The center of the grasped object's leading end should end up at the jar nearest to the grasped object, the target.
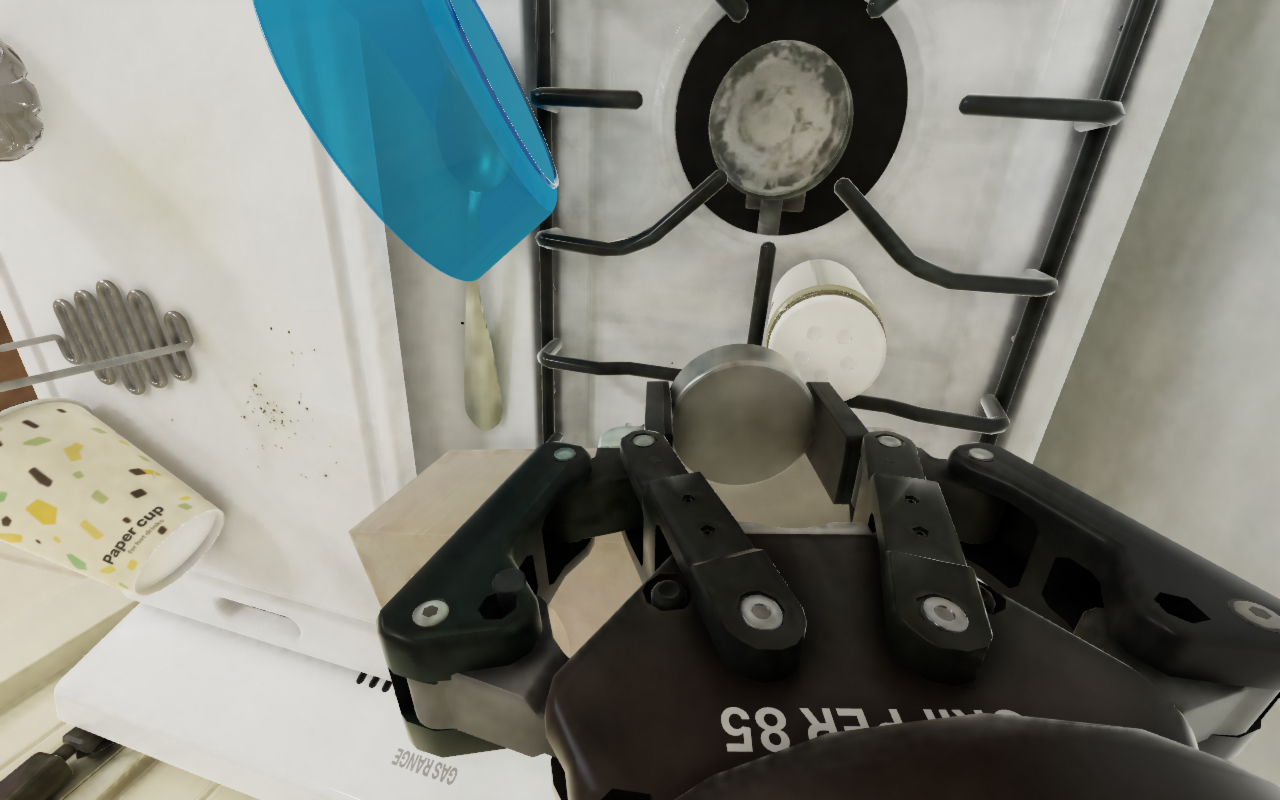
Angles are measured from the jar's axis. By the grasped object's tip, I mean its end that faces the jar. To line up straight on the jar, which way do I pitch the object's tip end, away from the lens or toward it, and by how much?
Away from the lens, 8°
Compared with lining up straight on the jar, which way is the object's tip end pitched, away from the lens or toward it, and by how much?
Toward the lens, 8°
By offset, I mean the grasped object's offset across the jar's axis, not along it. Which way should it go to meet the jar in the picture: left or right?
Right
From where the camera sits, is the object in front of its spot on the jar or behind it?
behind
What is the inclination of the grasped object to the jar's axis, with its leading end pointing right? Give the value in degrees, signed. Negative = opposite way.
-14
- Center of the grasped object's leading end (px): (735, 407)
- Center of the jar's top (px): (825, 353)
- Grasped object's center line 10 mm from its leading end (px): (740, 423)
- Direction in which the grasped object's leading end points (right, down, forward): [0.01, -0.49, 0.87]
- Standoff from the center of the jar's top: 30 mm
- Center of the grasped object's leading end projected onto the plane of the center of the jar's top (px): (743, 376)
